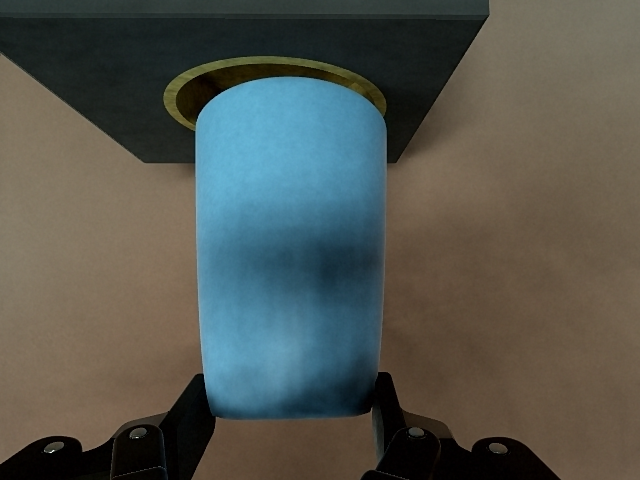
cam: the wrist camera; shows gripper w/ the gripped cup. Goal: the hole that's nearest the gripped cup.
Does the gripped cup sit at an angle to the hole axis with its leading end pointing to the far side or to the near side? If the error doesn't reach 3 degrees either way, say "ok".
Far side

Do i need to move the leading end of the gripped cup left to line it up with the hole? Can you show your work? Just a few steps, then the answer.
Leading end at (292, 139), hole at (277, 113)
Gap along the axis ≈ 11.5 mm
Pushed straight in, it lands at (292, 113)
Its miss has a component of 14.9 px right
Scale that way ≈ 2.35 px/mm
Offset = 14.9 / 2.35 = 6.3 mm
=> Yes
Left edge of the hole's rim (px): (178, 110)
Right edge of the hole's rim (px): (373, 115)
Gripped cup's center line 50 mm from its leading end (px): (292, 251)
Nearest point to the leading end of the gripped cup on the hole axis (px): (277, 139)
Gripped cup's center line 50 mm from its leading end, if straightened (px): (291, 257)
